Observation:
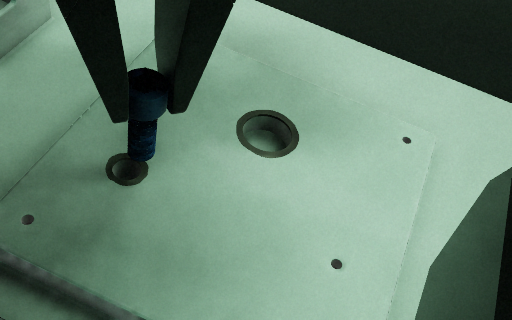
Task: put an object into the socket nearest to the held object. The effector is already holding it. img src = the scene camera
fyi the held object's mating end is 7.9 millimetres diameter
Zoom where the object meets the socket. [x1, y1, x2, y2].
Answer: [80, 60, 220, 200]
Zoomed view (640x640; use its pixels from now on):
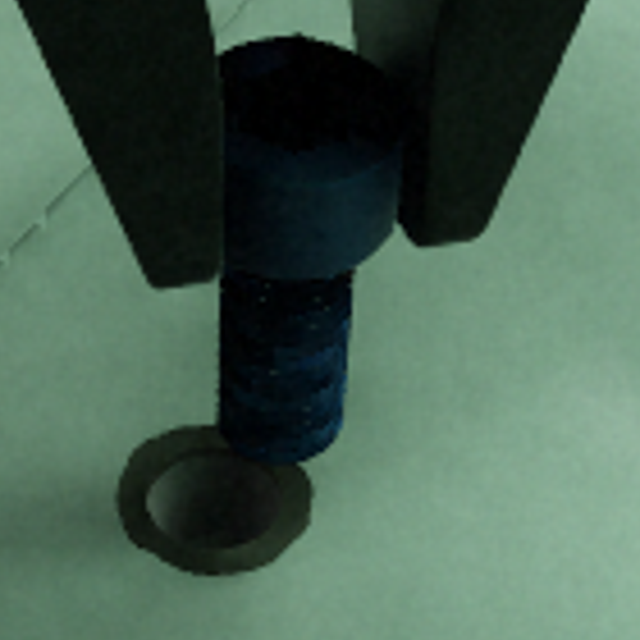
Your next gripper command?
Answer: Shift the object 4.1 mm to the left. Then push it straight in.
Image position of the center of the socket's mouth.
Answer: (215, 497)
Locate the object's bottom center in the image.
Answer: (280, 422)
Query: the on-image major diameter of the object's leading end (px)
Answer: 125 px
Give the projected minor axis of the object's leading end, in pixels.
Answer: 94 px
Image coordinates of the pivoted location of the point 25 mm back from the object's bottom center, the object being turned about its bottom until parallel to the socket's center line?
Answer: (289, 140)
